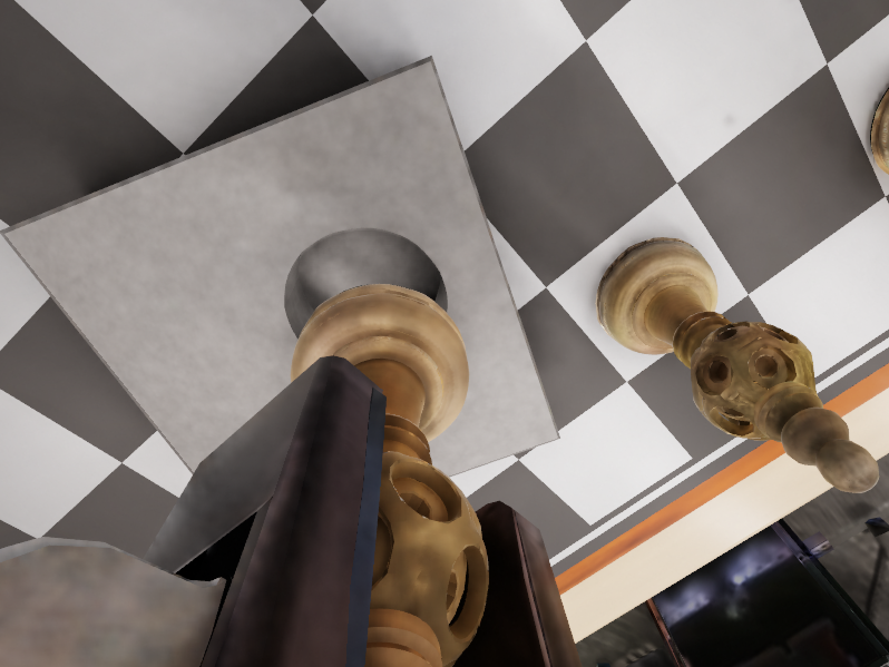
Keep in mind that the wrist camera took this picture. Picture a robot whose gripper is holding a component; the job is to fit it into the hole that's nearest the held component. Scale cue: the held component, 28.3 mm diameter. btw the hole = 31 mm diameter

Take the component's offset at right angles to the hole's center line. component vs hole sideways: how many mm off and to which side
3.4 mm, right
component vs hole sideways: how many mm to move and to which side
3.4 mm, left
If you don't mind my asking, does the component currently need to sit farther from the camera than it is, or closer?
closer
